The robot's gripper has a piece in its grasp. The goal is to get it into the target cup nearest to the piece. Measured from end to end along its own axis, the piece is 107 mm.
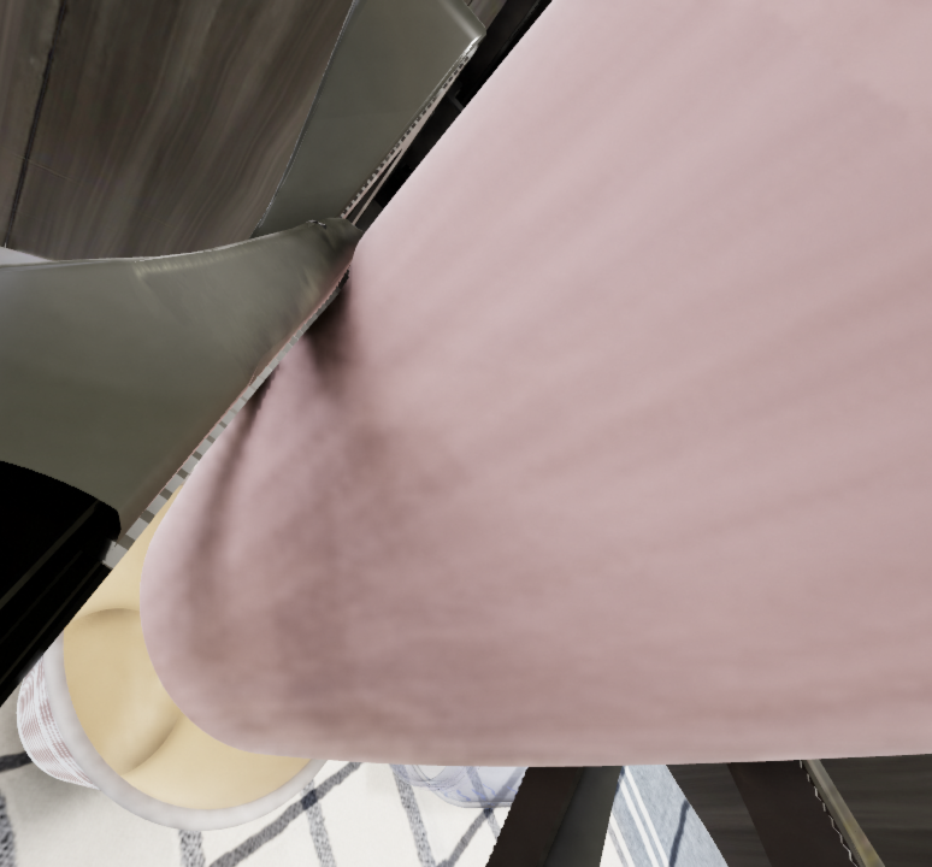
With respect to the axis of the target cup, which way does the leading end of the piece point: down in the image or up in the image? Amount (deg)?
up, 0.2°
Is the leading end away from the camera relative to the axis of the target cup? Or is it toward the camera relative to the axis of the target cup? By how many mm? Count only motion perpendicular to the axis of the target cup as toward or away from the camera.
away, 5.1 mm
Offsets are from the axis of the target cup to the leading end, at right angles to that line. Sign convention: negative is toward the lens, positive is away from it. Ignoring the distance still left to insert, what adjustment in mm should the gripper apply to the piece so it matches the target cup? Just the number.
-5.1
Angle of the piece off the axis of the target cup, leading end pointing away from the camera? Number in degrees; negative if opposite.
-0.2
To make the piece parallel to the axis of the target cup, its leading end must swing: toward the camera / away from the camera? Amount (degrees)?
away, 0.2°
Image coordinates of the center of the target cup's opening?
(237, 615)
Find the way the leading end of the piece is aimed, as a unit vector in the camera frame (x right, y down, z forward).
[-0.63, 0.50, 0.59]
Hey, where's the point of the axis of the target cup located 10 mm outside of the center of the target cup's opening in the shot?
(259, 603)
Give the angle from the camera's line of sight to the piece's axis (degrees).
35.4°
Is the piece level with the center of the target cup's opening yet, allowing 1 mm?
no
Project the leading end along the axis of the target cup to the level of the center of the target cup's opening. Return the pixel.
(254, 605)
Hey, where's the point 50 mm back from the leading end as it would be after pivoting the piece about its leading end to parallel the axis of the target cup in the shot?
(437, 501)
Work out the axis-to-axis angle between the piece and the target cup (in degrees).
0.3°
